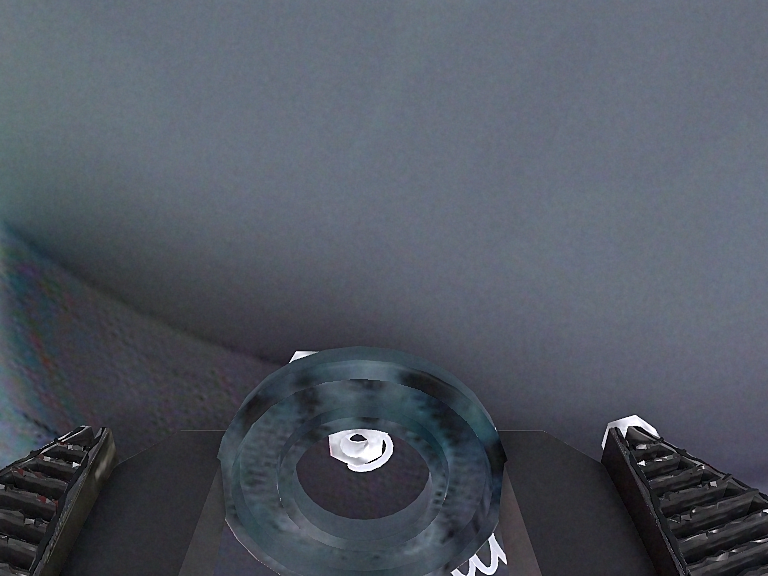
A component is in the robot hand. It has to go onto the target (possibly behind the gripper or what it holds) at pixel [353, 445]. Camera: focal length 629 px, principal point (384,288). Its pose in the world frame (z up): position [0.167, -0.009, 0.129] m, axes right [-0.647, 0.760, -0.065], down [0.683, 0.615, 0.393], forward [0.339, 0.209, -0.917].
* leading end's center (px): (363,467)
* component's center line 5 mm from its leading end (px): (362,487)
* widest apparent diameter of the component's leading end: 276 px
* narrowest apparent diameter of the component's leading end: 223 px
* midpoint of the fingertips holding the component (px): (363,433)
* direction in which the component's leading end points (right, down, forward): [0.00, -0.39, 0.92]
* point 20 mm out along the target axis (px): (338,531)
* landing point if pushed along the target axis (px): (364,455)
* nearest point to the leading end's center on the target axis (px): (351,457)
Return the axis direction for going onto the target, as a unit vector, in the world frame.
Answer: [0.00, 0.00, -1.00]
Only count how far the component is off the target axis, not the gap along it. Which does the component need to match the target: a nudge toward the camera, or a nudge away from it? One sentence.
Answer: It needs a nudge toward the camera.
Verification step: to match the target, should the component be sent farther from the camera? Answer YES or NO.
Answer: NO
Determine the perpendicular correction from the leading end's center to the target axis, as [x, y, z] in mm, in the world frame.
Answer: [-0.3, -2.8, 0.0]
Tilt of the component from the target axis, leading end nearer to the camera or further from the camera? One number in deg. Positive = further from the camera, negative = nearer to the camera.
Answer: 0.8
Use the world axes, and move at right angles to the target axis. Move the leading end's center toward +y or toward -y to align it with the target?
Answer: -y
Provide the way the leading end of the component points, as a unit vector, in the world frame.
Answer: [0.05, -0.05, -1.00]
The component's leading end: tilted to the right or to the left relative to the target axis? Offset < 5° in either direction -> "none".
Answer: none
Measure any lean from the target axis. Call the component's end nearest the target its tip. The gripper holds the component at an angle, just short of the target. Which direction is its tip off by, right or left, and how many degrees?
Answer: Left, 3.7 degrees
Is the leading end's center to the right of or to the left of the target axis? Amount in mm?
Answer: right, 2 mm
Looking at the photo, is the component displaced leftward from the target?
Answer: No
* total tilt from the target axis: 3.8°
